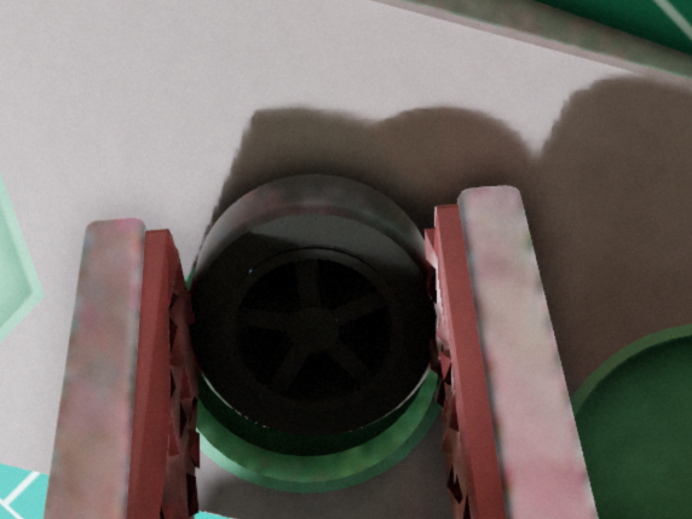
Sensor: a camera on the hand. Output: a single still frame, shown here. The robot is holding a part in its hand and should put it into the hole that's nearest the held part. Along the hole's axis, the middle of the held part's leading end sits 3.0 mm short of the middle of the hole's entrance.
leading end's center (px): (314, 285)
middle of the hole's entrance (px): (305, 361)
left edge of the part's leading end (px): (196, 282)
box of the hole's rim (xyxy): [173, 231, 438, 481]
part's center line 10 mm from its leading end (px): (313, 325)
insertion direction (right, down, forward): [0.02, -0.31, 0.95]
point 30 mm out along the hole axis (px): (302, 483)
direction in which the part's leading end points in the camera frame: [0.02, -0.42, 0.91]
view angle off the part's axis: 23°
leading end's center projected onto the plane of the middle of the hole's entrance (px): (314, 277)
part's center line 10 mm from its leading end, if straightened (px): (314, 313)
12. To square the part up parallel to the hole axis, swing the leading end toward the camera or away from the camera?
away
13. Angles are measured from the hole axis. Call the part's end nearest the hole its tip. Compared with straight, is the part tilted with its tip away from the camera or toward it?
It's tilted with its tip toward the camera.
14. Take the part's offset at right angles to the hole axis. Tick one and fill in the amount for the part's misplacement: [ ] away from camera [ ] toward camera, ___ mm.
Toward camera, 9.4 mm
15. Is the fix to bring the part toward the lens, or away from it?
Away from the lens, 9.4 mm.
